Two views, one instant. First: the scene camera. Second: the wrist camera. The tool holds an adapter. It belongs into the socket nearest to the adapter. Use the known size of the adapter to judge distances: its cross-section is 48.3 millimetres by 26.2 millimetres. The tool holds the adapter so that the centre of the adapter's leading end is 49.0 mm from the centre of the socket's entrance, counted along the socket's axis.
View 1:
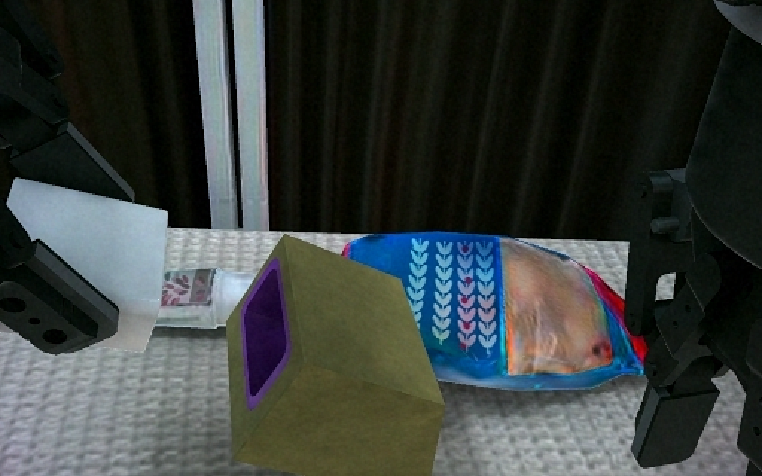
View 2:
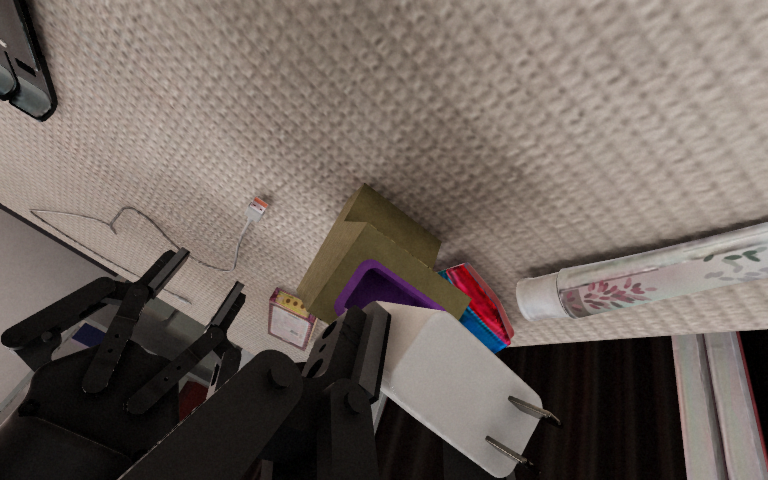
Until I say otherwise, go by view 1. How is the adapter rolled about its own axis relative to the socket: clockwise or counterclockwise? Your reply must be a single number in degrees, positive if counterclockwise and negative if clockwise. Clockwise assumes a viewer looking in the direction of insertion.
-7.3
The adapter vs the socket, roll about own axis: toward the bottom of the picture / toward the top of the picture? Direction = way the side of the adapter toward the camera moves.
Down
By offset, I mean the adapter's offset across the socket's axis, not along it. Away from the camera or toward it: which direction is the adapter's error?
Toward the camera.
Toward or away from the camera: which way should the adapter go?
Away from the camera
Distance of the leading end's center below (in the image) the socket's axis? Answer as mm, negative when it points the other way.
-5.5
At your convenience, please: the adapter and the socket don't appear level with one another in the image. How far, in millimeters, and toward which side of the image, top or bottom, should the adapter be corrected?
Toward the bottom, 5.5 mm
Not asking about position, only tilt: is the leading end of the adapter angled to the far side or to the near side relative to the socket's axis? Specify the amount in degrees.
Near side, 5.3°
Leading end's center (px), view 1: x=156, y=279
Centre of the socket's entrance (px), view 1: x=263, y=329
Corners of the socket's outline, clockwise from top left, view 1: x=275, y=263, x=288, y=351, x=250, y=402, x=243, y=311
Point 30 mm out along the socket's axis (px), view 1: x=191, y=306
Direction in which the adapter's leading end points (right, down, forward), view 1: [0.89, 0.21, 0.40]
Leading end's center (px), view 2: x=398, y=360
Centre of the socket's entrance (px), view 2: x=394, y=312
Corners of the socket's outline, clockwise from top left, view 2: x=371, y=263, x=444, y=314, x=415, y=359, x=339, y=310
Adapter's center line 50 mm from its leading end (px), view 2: x=475, y=396
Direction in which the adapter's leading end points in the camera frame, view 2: [-0.38, 0.09, 0.92]
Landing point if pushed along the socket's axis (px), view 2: x=366, y=326
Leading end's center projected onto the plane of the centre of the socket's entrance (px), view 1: x=283, y=320
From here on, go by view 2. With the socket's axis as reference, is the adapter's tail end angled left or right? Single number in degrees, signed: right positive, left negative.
4.9
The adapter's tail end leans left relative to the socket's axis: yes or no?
No
